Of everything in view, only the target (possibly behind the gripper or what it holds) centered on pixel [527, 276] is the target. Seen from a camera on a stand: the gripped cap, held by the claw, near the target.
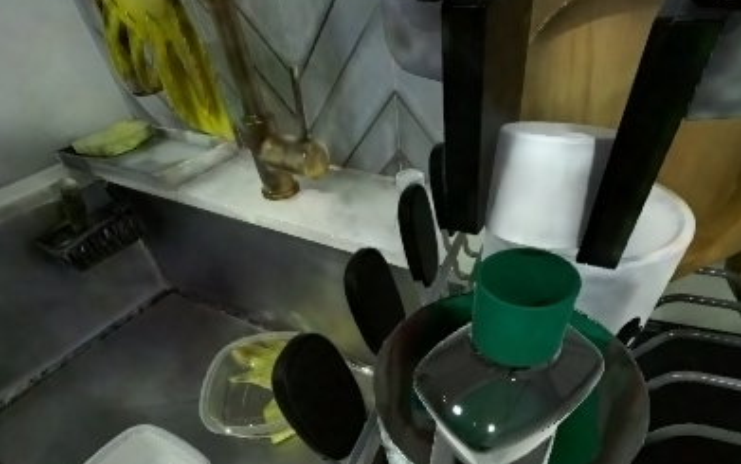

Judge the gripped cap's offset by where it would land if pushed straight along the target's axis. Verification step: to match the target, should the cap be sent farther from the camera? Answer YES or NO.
NO

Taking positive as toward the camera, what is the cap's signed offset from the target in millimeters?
-13 mm

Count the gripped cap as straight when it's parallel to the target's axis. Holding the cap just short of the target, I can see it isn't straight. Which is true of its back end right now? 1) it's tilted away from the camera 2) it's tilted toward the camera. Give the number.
1
